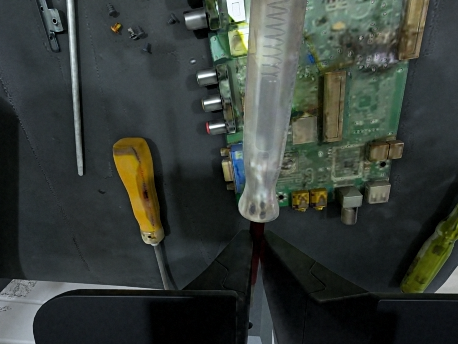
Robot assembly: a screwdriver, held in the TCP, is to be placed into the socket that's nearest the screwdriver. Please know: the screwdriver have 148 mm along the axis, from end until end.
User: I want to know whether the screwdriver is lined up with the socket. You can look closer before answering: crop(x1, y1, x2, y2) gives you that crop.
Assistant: crop(200, 240, 300, 340)
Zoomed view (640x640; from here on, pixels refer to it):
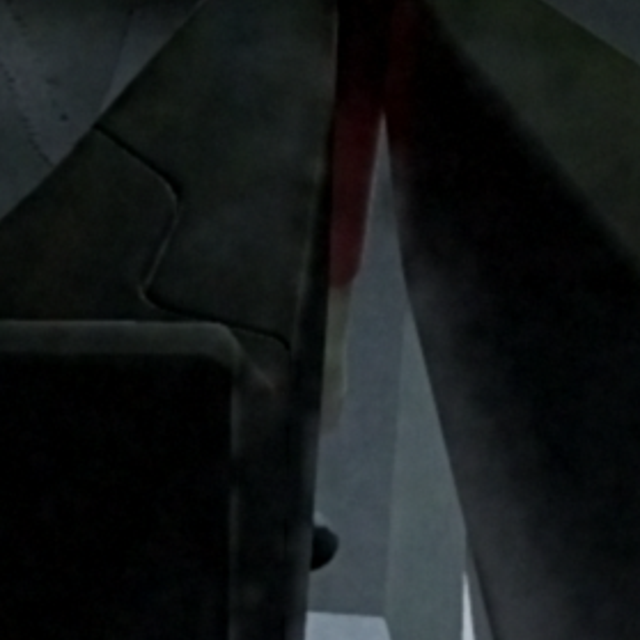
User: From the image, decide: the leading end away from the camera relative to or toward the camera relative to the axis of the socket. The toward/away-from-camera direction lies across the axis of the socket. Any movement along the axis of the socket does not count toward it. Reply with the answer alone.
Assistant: Toward
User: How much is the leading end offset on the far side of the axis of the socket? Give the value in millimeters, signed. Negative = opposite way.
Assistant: -0.8
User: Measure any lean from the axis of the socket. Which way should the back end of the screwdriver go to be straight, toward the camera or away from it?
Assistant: Away from the camera, by 8°.
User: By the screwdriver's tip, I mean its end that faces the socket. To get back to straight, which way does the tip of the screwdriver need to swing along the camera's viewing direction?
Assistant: Toward the camera
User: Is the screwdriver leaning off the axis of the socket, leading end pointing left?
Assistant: Yes
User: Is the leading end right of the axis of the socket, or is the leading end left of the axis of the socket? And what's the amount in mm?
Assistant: Right, 3.3 mm
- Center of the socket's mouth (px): (303, 539)
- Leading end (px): (315, 436)
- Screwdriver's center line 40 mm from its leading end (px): (348, 113)
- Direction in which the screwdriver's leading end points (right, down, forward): [-0.01, 0.84, 0.54]
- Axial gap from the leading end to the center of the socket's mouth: 13.6 mm
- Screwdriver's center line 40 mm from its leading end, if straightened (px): (217, 79)
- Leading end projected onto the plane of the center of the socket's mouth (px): (343, 535)
